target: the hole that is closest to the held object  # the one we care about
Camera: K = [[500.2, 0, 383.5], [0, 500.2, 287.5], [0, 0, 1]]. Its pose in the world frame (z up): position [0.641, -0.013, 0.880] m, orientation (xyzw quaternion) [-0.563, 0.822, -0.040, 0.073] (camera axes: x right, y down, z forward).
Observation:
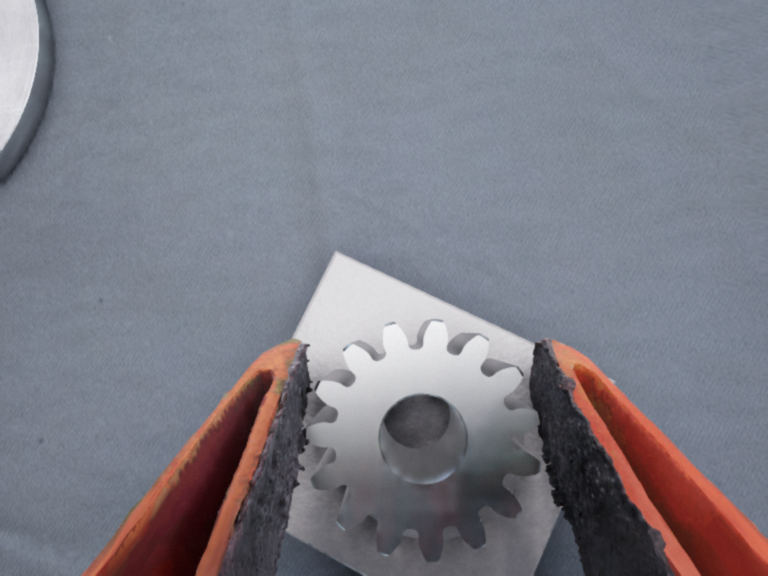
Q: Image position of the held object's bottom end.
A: [416, 414]

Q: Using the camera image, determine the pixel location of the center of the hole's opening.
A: [429, 441]

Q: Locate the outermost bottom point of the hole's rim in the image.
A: [431, 541]

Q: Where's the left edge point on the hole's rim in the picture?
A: [337, 440]

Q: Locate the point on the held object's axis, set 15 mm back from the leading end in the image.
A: [419, 427]

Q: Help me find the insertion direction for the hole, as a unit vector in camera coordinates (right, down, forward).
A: [0.07, 0.15, 0.99]

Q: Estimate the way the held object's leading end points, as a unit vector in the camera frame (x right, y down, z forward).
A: [0.02, 0.08, 1.00]

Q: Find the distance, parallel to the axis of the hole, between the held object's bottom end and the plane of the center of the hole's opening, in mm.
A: Hard to tell when looking along the axis: about 0 to 9 mm. A side view would settle it.

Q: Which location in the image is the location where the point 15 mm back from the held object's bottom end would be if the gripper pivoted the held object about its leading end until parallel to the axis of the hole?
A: [415, 421]

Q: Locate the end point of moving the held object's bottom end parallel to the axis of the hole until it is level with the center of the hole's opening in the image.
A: [416, 411]

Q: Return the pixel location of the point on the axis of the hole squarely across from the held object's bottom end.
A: [430, 445]

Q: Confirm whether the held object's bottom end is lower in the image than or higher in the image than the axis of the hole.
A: Higher

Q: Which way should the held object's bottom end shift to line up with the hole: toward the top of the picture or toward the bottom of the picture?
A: Down

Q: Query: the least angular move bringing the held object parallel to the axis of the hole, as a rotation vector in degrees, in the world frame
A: [-2, 5, 0]

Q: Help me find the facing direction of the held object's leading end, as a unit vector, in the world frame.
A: [0.08, 0.03, -1.00]

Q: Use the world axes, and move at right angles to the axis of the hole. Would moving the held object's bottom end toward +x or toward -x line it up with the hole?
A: -x

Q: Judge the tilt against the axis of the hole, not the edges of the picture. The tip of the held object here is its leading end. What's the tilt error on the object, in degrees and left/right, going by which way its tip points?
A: 3.2° left

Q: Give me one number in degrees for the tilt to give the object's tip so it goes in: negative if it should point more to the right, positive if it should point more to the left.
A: -3.2°

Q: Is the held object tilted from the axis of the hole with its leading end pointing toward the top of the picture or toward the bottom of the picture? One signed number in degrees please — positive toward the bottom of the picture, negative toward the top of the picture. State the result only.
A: -3.9

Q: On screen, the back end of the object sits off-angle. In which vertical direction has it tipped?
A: Down

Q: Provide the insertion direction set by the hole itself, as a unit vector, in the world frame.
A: [0.00, 0.00, -1.00]

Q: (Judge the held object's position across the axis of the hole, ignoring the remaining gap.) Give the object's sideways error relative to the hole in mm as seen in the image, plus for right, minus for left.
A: -3 mm

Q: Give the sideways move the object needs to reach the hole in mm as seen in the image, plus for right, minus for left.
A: +3 mm
